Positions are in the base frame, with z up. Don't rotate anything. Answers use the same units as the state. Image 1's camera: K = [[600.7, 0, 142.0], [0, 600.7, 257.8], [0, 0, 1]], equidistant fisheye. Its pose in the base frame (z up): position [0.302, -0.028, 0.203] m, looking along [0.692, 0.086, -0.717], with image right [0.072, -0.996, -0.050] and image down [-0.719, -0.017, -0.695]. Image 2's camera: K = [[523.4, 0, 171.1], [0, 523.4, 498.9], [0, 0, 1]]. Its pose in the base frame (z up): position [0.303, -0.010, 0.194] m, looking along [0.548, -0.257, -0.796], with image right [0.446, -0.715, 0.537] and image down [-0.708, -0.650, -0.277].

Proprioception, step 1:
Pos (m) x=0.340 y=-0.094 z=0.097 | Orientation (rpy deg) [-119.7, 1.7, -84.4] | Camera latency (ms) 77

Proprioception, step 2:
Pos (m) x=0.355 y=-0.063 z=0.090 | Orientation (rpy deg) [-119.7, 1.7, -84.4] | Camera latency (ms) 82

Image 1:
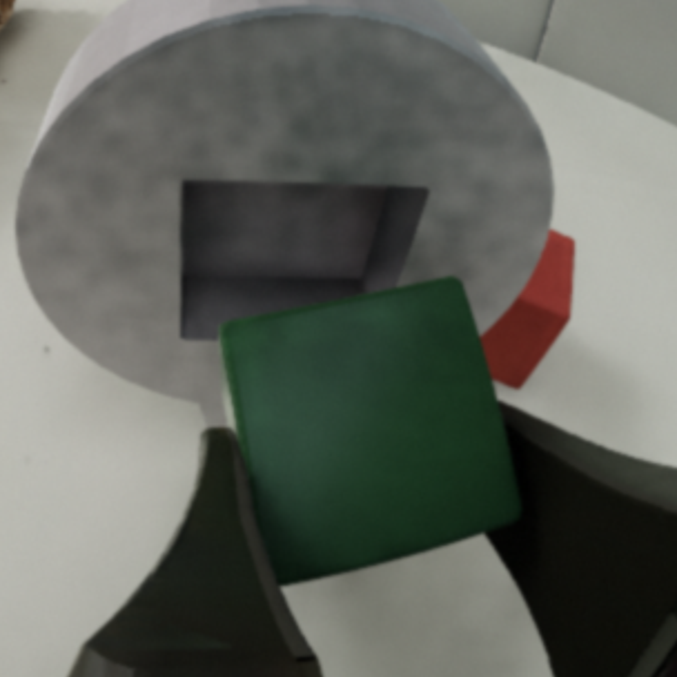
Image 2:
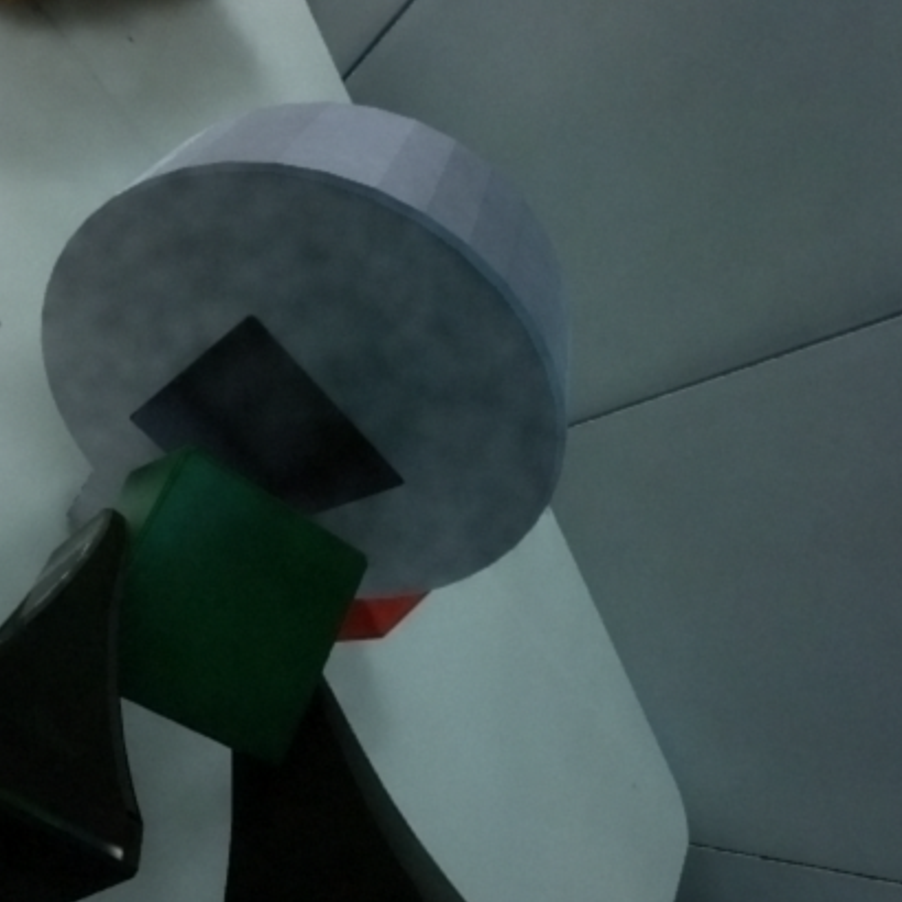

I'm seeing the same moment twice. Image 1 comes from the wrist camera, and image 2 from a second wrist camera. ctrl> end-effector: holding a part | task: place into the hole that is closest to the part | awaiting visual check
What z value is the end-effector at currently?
0.090 m
